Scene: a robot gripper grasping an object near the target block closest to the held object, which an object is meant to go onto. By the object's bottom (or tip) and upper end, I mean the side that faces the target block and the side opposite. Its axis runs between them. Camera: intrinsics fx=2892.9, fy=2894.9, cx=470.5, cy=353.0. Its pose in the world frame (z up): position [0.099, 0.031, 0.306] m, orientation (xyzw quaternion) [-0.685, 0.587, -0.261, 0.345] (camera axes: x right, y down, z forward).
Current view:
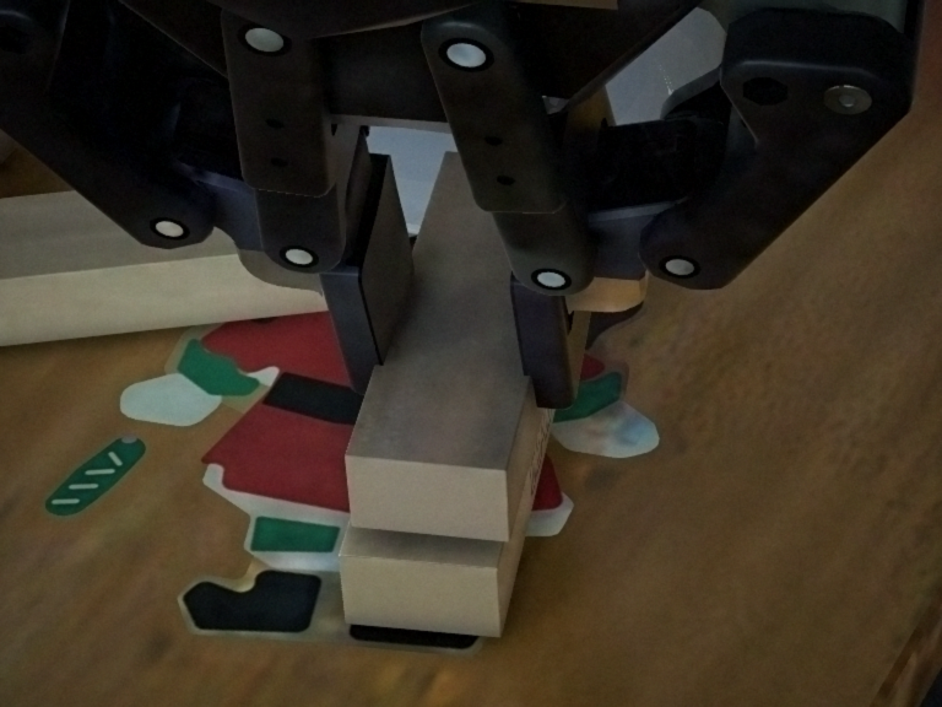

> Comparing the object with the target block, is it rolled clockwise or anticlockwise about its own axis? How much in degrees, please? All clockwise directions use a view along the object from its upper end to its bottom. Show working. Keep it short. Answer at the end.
Across its bottom, its midline runs from (403, 363) to (552, 376)
Matched to the target block, that would run from (403, 364) to (553, 376)
So it's rolled about 1° clockwise
Answer: Clockwise, 1 deg
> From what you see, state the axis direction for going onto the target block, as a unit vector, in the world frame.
[0.00, 0.00, -1.00]
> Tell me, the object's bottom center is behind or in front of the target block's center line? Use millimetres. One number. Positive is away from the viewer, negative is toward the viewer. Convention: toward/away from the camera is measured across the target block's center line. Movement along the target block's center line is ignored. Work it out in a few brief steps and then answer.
Bottom at (477, 370), target block at (462, 399)
Gap along the axis ≈ 3.6 mm
Pushed straight on, it lands at (478, 387)
Its miss has a component of 10.9 px away from the viewer
Scale that way ≈ 4.03 px/mm
Offset = 10.9 / 4.03 = 2.7 mm
Answer: 2.7
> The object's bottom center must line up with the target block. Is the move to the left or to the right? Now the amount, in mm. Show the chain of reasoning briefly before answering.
Bottom at (477, 370), target block at (462, 399)
Gap along the axis ≈ 3.6 mm
Pushed straight on, it lands at (478, 387)
Its miss has a component of 17.0 px to the right
Scale that way ≈ 6.32 px/mm
Offset = 17.0 / 6.32 = 2.7 mm
Answer: Left, 2.7 mm
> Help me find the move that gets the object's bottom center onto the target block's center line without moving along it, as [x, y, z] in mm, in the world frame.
[-3.2, 2.0, 0.0]
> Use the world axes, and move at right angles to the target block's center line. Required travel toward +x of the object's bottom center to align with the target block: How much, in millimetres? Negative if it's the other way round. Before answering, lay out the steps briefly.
Move to the right ≈ -2.7 mm, along [0.22, -0.98, 0.00]
Move away from the viewer ≈ -2.7 mm, along [0.98, 0.22, 0.00]
x: -2.7 × 0.22 + -2.7 × 0.98 = -3.2 mm
Answer: -3.2
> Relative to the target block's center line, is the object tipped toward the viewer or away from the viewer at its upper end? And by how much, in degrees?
Toward, 1 deg
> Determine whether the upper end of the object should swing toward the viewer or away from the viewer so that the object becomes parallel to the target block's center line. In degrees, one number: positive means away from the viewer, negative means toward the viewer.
1
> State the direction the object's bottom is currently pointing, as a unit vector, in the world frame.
[0.02, 0.00, -1.00]
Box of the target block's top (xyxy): [334, 249, 576, 571]
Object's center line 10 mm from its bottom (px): (474, 321)
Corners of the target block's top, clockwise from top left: (430, 249), (576, 259), (498, 571), (334, 556)
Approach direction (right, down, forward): [0.05, 0.78, 0.63]
